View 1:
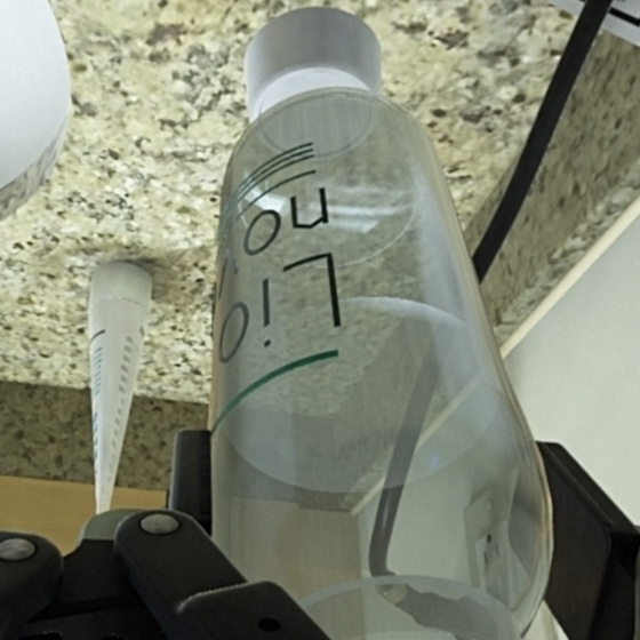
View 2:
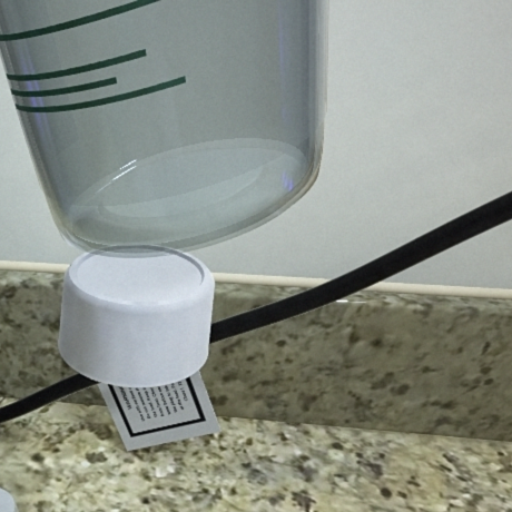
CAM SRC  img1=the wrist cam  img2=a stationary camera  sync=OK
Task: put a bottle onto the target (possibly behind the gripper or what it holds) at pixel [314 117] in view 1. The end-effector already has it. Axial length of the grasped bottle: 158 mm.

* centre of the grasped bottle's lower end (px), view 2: (181, 198)
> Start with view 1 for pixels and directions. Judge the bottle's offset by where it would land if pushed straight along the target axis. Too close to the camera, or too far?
Too far.
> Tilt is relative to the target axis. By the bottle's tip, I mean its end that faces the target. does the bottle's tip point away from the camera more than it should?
yes
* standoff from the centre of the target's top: 14.4 mm
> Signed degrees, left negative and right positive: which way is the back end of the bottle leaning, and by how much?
+2.3°
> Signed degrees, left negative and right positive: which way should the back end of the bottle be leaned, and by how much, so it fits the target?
-2.3°
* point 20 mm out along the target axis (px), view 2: (147, 178)
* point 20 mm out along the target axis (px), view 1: (317, 176)
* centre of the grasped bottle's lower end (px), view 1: (329, 183)
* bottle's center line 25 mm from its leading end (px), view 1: (336, 240)
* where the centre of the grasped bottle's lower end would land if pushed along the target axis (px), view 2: (173, 261)
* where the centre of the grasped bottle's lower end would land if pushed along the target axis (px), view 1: (327, 142)
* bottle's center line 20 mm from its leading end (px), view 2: (166, 98)
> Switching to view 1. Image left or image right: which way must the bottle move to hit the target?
Image left
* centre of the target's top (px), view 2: (139, 270)
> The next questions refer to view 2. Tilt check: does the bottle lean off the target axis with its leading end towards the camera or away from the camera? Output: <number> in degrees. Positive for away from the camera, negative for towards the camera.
+3.2
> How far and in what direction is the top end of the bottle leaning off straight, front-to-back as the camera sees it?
3.2° toward the camera
